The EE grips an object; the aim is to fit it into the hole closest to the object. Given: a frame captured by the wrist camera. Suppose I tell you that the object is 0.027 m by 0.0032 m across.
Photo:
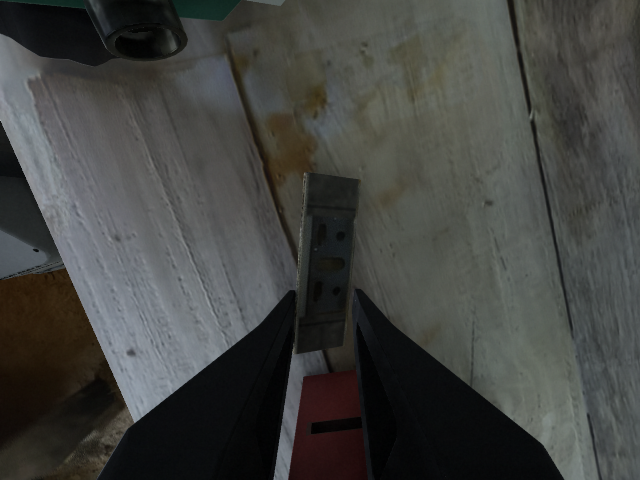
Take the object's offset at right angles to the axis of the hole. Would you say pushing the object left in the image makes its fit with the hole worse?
Yes

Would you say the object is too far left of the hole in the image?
Yes

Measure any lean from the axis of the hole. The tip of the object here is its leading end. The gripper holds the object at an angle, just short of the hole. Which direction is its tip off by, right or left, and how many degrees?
Left, 14 degrees

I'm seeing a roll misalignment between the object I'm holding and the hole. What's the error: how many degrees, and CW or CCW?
25° CCW

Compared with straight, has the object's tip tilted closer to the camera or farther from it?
Farther from the camera.

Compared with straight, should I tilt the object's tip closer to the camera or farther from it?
Closer to the camera.

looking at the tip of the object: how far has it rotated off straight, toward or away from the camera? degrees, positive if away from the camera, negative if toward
+2°

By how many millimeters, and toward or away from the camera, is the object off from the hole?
11.8 mm away from the camera.

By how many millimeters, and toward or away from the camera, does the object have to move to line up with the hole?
11.8 mm toward the camera.

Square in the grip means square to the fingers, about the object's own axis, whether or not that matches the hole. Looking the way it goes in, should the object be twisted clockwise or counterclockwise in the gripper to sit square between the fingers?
It should be twisted clockwise in the gripper.

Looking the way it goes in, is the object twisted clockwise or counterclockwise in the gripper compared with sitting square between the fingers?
It's twisted counterclockwise in the gripper.
